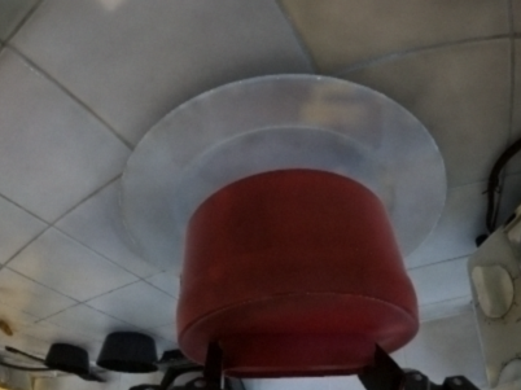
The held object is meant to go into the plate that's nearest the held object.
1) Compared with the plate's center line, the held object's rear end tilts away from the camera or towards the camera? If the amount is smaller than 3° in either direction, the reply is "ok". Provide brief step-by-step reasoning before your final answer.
If it were straight, the held object would be seen about 56° from end-on
It's seen about 55° from end-on
Its rear end leans 56 - 55 = 1° towards the camera, so its leading end points away from the camera
Answer: ok

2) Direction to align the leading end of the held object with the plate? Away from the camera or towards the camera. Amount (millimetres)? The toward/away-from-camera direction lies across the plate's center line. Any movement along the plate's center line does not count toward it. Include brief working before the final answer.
Leading end at [288, 246], plate at [286, 226]
Gap along the axis ≈ 23.5 mm
Pushed straight in, it lands at [285, 214]
Its miss has a component of 11.9 px towards the camera
Scale that way ≈ 0.99 px/mm
Offset = 11.9 / 0.99 = 12.0 mm
Answer: Away, 12.0 mm

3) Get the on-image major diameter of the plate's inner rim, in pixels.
314 px

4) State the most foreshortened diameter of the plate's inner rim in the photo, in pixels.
206 px

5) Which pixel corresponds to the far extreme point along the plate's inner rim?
[292, 294]

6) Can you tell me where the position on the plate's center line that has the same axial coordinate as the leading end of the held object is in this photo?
[289, 257]
